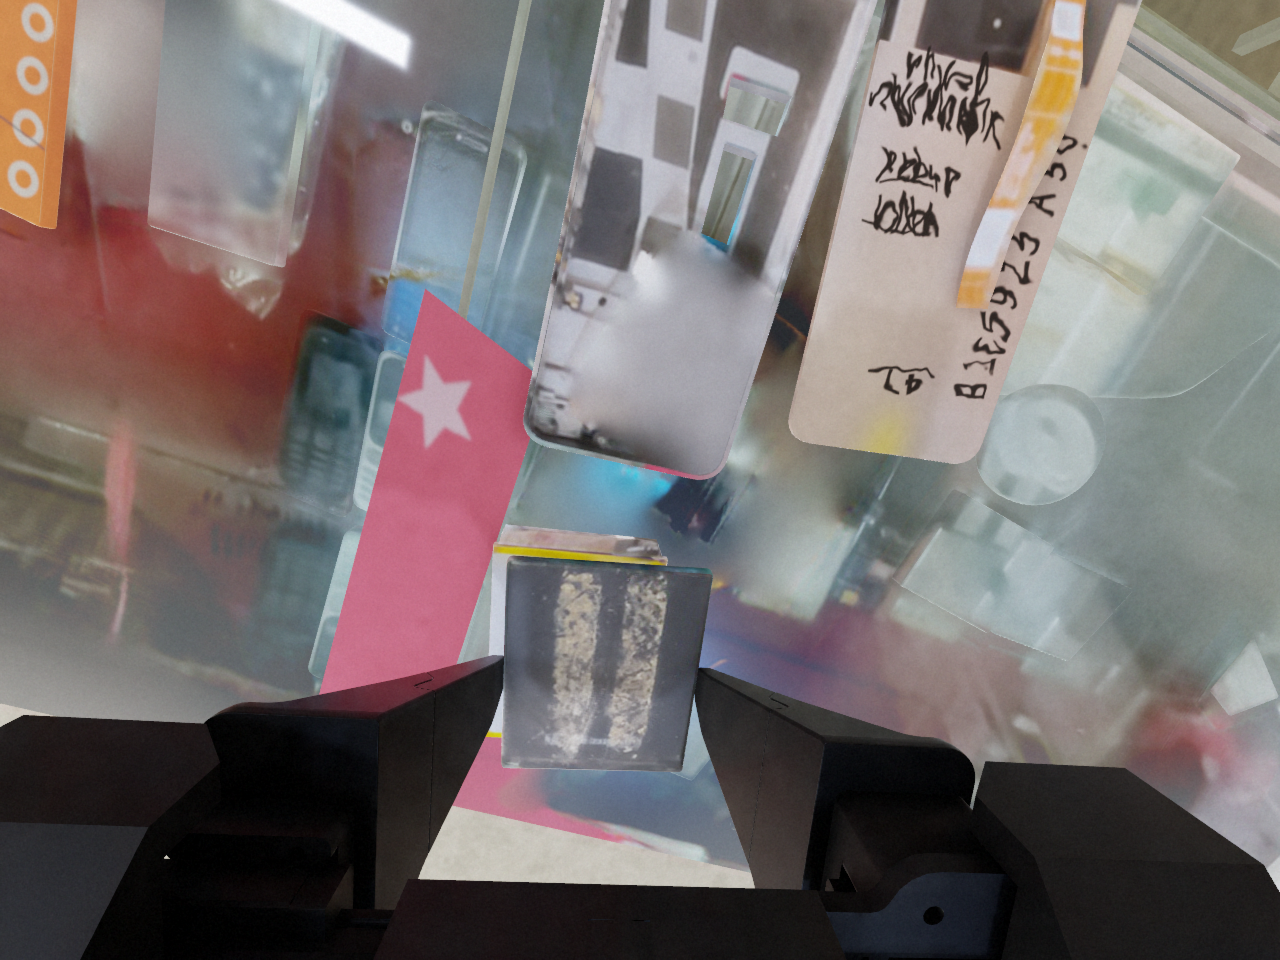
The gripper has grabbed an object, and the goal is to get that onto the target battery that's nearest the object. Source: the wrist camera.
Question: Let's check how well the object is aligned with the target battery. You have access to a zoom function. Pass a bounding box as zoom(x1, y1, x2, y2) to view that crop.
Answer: zoom(380, 390, 820, 830)
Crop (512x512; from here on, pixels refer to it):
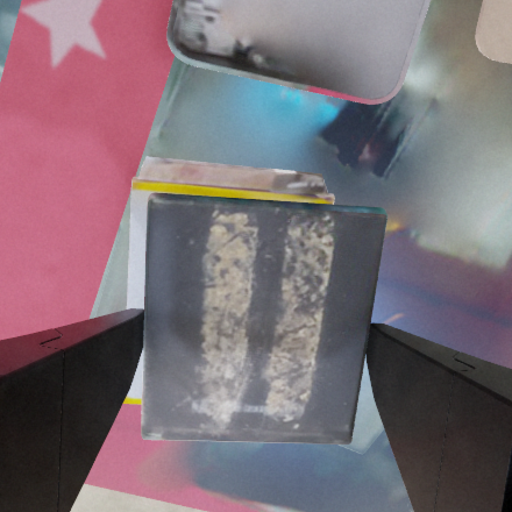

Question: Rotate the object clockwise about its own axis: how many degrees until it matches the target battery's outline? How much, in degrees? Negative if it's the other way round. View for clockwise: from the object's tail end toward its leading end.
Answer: 1

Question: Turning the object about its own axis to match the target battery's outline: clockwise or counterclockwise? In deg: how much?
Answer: clockwise, 1°

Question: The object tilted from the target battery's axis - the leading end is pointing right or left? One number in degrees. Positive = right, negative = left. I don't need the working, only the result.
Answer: 0

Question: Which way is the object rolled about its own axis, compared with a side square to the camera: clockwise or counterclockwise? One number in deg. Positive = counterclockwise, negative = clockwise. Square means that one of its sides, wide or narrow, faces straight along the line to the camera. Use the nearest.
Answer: -4

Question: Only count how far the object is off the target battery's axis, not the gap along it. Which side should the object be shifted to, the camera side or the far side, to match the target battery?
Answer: The far side, 12.9 mm.

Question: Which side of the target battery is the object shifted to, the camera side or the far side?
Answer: The camera side, 12.9 mm.

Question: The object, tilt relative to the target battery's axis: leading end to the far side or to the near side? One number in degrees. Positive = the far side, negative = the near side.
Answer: 1

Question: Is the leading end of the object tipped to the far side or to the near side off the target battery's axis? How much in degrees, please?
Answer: far side, 1°

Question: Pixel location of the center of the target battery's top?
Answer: [222, 307]

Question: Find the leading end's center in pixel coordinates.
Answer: [258, 322]

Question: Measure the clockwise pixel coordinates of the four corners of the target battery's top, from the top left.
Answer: [128, 180], [336, 197], [302, 414], [120, 405]

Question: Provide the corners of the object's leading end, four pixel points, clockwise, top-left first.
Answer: [149, 190], [386, 204], [350, 433], [143, 429]

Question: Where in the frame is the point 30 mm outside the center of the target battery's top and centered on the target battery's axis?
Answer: [214, 379]

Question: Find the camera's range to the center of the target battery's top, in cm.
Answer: 19.4 cm

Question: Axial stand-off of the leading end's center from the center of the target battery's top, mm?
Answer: 22.8 mm

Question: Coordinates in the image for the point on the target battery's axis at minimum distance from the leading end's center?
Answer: [217, 360]

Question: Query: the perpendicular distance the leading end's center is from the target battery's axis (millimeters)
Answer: 16.8 mm
